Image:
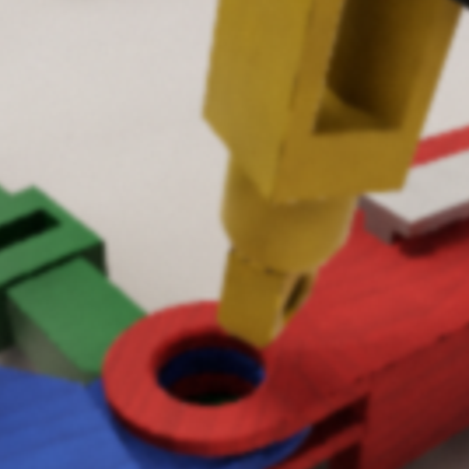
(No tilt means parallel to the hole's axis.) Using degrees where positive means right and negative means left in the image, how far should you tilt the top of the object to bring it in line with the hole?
-7.4°
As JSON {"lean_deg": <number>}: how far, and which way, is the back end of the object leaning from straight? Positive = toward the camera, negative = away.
{"lean_deg": 4.2}
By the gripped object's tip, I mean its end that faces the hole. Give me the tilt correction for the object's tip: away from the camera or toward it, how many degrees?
Toward the camera, 4.2°
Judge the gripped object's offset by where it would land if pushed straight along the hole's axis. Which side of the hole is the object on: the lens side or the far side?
the lens side
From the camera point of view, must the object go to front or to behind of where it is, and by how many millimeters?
To behind, 1.4 mm
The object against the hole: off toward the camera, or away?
toward the camera
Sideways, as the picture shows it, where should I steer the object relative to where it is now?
Further left
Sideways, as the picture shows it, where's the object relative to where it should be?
Too far right
